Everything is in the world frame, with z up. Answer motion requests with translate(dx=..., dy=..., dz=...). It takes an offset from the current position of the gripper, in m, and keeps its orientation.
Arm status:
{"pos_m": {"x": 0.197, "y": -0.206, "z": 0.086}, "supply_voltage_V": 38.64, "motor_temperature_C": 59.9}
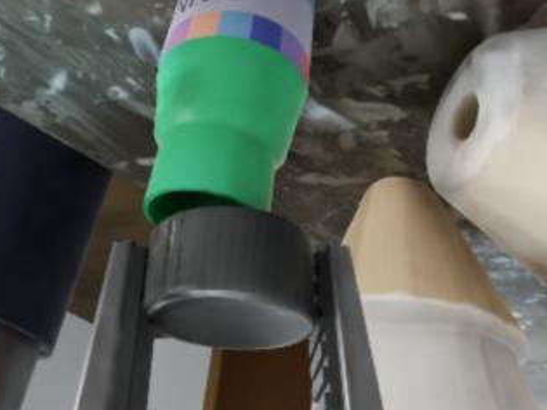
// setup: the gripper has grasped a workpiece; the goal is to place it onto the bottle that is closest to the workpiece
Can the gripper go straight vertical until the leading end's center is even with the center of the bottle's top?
translate(dx=0.000, dy=0.000, dz=-0.003)
